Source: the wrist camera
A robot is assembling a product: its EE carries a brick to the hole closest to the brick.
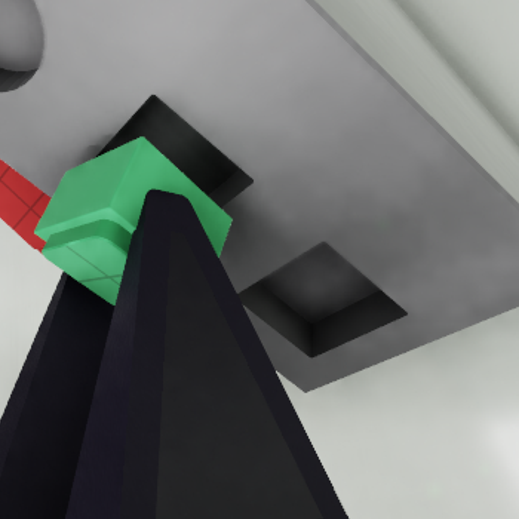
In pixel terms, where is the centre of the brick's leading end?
(145, 194)
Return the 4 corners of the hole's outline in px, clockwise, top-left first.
(152, 93), (255, 181), (170, 247), (79, 175)
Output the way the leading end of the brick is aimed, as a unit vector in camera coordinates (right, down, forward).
[0.36, -0.81, 0.47]
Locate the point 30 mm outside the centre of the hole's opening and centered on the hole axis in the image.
(132, 250)
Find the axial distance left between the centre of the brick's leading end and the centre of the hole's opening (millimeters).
10.4 mm
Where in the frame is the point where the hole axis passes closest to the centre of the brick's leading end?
(153, 200)
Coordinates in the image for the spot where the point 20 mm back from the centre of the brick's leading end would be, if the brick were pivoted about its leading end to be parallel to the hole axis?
(123, 245)
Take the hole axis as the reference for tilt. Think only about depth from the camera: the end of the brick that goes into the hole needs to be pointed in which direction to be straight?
Away from the camera
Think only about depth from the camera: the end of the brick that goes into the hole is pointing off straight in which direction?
Toward the camera
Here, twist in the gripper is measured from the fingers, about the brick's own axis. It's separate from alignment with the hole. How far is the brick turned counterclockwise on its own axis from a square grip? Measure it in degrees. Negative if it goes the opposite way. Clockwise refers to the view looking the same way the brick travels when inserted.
-10.4
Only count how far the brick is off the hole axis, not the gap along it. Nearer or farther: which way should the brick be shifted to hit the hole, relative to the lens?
Farther
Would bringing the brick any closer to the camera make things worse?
Yes
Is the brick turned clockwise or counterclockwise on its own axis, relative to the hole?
Clockwise
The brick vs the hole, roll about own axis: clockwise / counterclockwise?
Clockwise
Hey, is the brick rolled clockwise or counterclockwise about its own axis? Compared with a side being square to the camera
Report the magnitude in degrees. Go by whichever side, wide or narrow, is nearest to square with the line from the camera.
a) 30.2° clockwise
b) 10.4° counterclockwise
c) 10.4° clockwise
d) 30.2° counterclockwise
a
